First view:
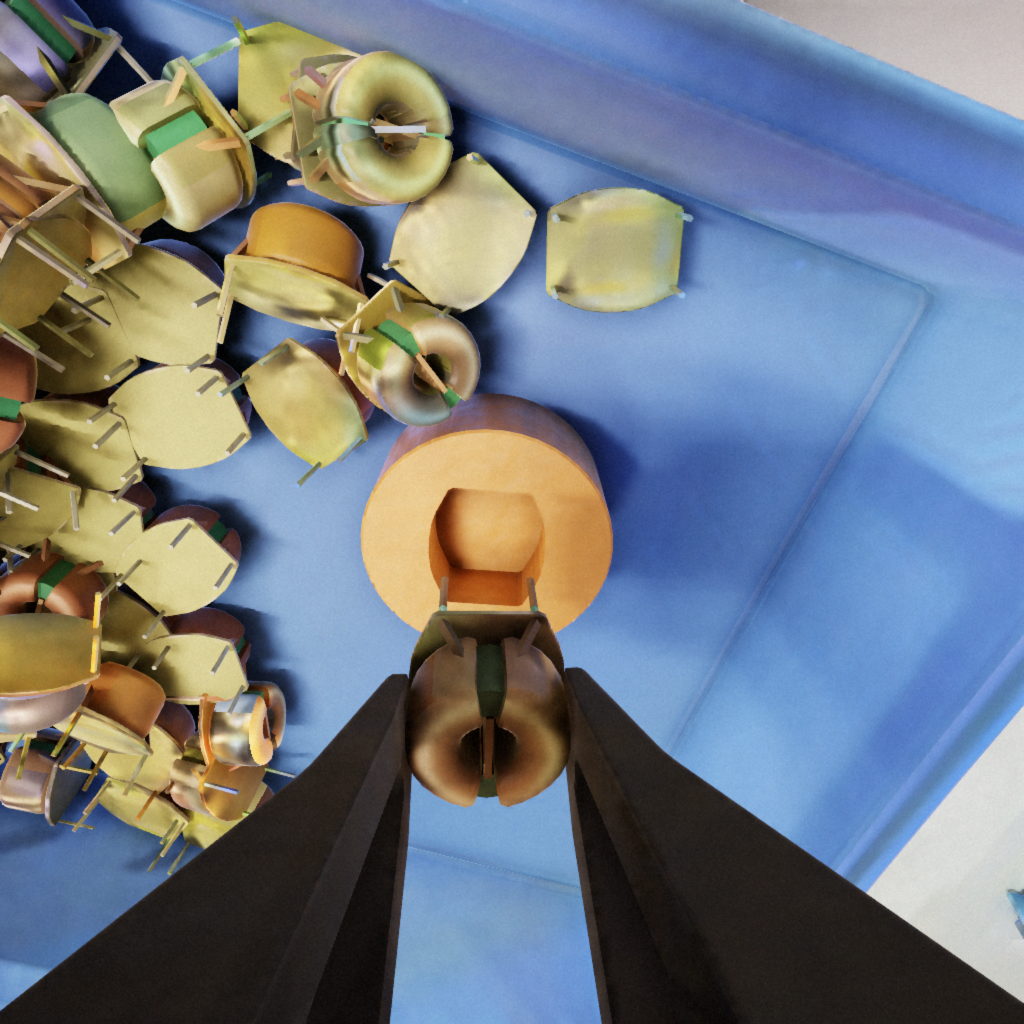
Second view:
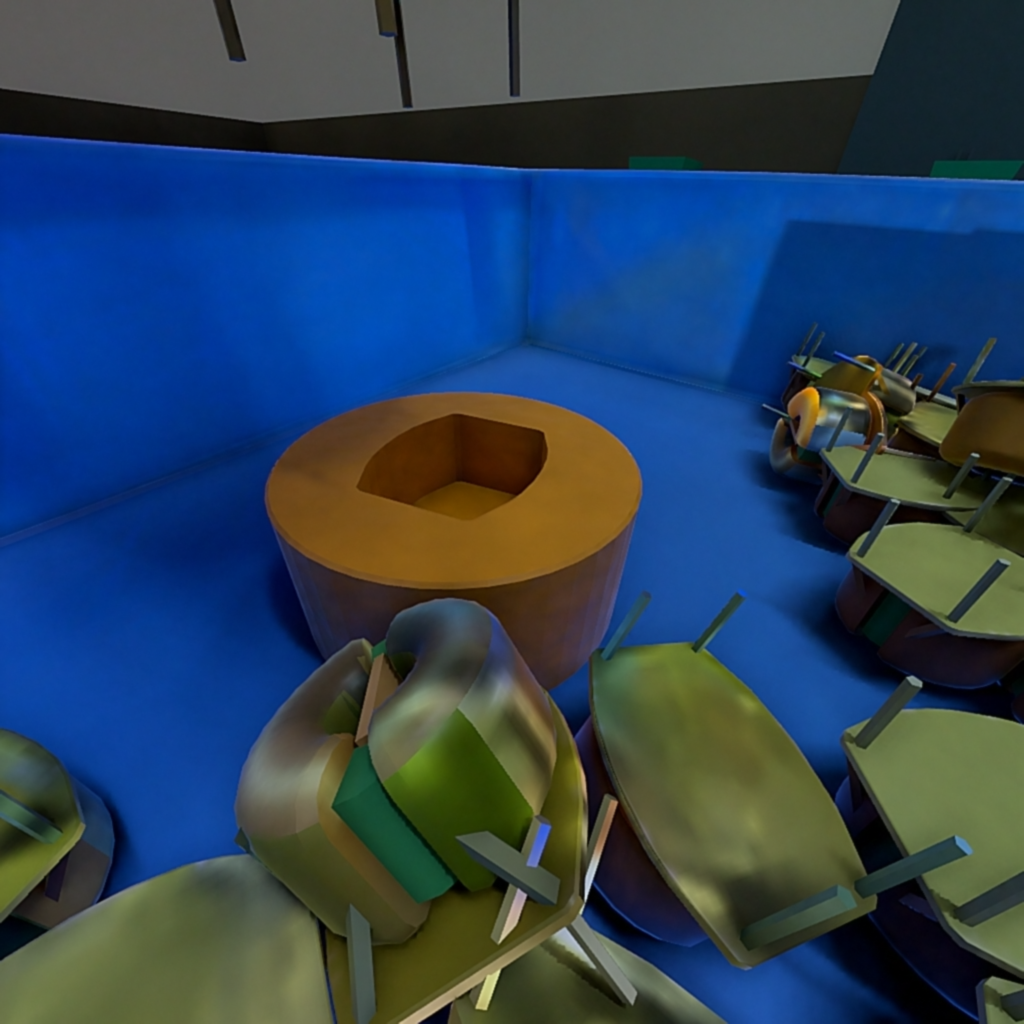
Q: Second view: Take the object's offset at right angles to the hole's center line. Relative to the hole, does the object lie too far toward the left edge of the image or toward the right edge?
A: It lies too far toward the left edge.
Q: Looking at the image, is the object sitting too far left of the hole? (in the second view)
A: Yes
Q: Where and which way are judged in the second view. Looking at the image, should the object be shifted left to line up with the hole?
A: No
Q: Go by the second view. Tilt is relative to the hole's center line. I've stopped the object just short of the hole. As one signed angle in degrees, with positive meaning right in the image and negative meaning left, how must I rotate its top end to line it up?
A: 3°
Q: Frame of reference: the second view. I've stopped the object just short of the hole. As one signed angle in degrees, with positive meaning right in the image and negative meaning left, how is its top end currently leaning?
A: -3°
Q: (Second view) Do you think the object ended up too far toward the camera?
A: Yes
